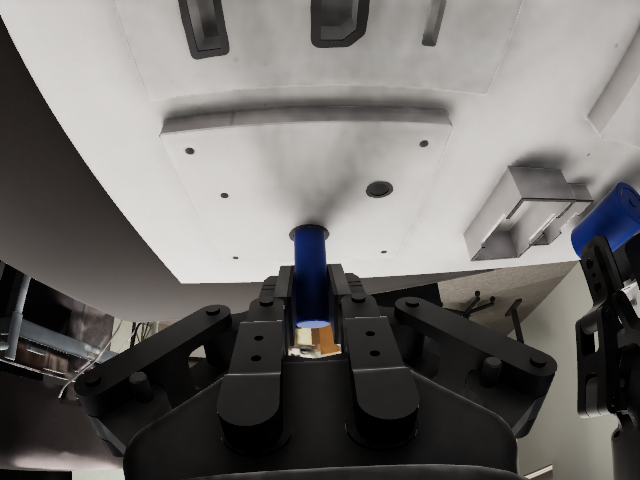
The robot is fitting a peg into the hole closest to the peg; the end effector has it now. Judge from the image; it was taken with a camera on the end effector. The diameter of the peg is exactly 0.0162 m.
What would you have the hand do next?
Shift the peg 3 mm to the far side. Then guide it straight in.

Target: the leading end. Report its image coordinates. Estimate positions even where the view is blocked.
(309, 233)

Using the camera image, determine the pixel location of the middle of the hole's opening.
(309, 235)

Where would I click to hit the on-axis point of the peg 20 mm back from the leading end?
(310, 268)

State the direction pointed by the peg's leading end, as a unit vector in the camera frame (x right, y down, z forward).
[-0.05, -0.88, 0.47]

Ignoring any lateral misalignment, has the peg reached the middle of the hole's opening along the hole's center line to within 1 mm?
Yes

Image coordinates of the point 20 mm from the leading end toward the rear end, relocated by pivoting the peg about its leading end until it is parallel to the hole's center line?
(310, 267)

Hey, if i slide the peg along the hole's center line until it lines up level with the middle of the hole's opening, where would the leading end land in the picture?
(309, 232)

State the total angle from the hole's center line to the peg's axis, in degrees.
1.7
